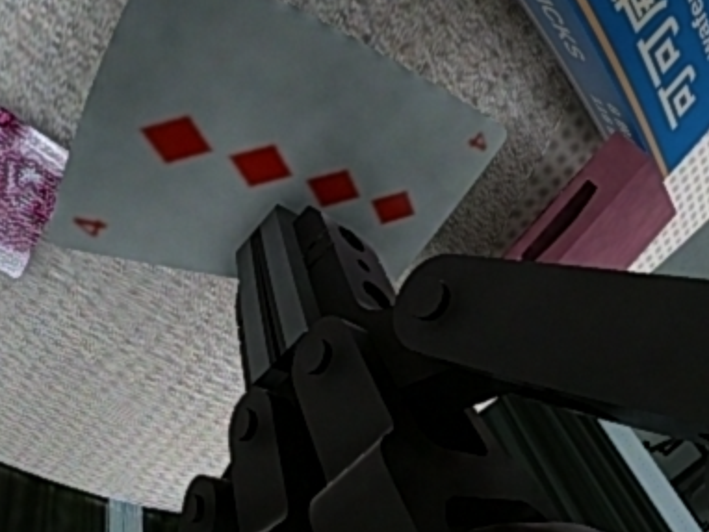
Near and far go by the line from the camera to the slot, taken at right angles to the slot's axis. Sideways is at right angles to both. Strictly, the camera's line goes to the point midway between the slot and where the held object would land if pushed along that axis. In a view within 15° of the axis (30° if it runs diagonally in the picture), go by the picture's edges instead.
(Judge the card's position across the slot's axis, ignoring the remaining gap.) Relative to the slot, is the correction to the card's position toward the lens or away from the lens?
Toward the lens
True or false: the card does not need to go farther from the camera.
True
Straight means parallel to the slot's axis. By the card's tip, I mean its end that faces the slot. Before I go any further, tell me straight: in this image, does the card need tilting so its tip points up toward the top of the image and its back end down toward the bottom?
No
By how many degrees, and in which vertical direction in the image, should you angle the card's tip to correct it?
4.2° down
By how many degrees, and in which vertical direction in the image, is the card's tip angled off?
4.2° up
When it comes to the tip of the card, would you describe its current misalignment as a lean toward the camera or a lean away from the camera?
Toward
